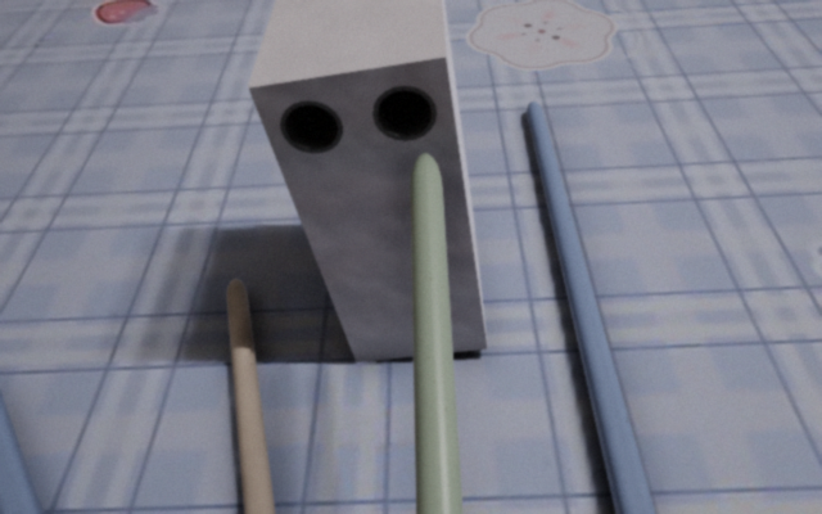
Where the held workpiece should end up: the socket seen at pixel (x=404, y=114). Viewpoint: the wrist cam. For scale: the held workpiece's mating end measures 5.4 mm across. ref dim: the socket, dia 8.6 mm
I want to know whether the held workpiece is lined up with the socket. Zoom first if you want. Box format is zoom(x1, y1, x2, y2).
zoom(280, 20, 580, 320)
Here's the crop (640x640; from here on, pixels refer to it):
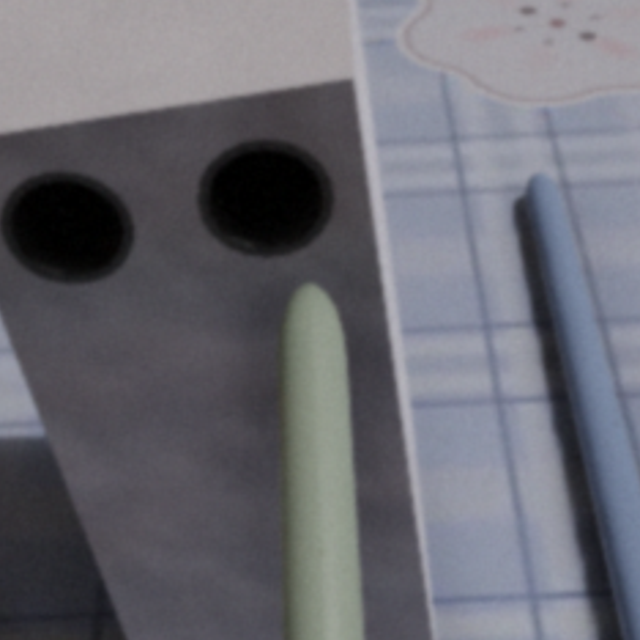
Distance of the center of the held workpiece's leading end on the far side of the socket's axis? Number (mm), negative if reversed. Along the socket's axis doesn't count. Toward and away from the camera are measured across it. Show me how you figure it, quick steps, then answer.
Leading end at (308, 287), socket at (265, 200)
Gap along the axis ≈ 1.6 mm
Pushed straight in, it lands at (308, 275)
Its miss has a component of 75.4 px away from the camera
Scale that way ≈ 10.86 px/mm
Offset = 75.4 / 10.86 = 6.9 mm
Final answer: +6.9
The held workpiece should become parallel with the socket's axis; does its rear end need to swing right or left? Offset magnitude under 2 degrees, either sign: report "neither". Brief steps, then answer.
Leading end at (308, 287)
20 mm back along its center line: (317, 506)
If it were straight, that would be at (314, 464)
The difference has a component of 3.5 px right
At about 14.34 px/mm, that's 3.5 / 14.34 = 0.2 mm
Its rear end leans asin(0.2 / 20) = 1° that way, so its leading end points left
Final answer: neither
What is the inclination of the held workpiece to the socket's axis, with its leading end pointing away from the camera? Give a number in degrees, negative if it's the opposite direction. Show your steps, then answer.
If it were straight, the held workpiece would be seen about 37° from end-on
It's seen about 50° from end-on
Its rear end leans 50 - 37 = 13° away from the camera, so its leading end points towards the camera
Final answer: -13
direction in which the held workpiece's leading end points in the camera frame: [-0.02, -0.86, 0.51]
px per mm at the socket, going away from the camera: 11.4
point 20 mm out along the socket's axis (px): (264, 371)
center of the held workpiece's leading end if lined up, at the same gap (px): (265, 212)
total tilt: 14 degrees
